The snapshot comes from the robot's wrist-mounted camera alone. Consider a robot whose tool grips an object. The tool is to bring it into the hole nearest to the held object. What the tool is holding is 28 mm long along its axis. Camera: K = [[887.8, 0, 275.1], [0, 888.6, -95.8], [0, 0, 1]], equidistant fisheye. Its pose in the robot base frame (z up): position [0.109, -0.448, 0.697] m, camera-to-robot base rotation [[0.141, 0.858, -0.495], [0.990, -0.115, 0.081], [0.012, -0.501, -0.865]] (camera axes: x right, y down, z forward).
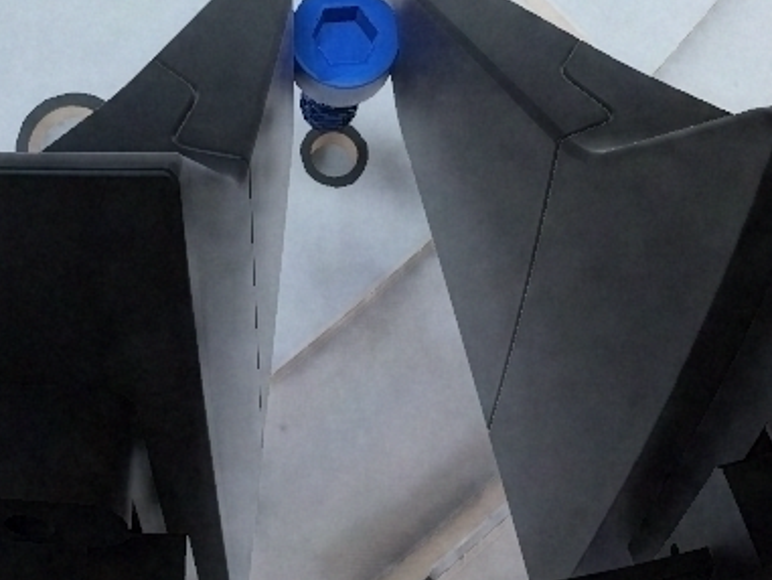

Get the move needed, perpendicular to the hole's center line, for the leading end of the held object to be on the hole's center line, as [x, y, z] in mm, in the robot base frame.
[-2.0, 4.1, 0.0]

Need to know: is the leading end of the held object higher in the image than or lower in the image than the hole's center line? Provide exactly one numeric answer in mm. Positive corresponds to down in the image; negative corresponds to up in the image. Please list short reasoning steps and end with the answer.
Bottom at (328, 104), hole at (334, 153)
Gap along the axis ≈ 39.4 mm
Pushed straight in, it lands at (313, 167)
Its miss has a component of 13.2 px down in the image
Scale that way ≈ 5.2 px/mm
Offset = 13.2 / 5.2 = 2.5 mm
Final answer: 2.5

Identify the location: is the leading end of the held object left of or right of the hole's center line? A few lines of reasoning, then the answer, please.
Bottom at (328, 104), hole at (334, 153)
Gap along the axis ≈ 39.4 mm
Pushed straight in, it lands at (313, 167)
Its miss has a component of 20.6 px left
Scale that way ≈ 5.4 px/mm
Offset = 20.6 / 5.4 = 3.8 mm
Final answer: left

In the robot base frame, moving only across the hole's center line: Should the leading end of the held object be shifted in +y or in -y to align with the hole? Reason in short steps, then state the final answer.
Move right ≈ 3.8 mm, along [0.14, 0.99, 0.00]
Move down in the image ≈ -2.5 mm, along [0.99, -0.14, 0.00]
y: 3.8 × 0.99 + -2.5 × -0.14 = 4.1 mm
Final answer: +y

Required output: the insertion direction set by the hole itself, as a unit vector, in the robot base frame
[0.00, 0.00, -1.00]

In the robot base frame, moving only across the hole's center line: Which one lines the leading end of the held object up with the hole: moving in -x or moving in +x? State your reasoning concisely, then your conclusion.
Move right ≈ 3.8 mm, along [0.14, 0.99, 0.00]
Move down in the image ≈ -2.5 mm, along [0.99, -0.14, 0.00]
x: 3.8 × 0.14 + -2.5 × 0.99 = -1.9 mm
Final answer: -x

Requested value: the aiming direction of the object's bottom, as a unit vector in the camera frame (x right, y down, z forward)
[0.00, 0.49, 0.87]

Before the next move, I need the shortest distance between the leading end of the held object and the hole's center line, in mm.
4.6

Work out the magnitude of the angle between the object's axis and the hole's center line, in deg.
1
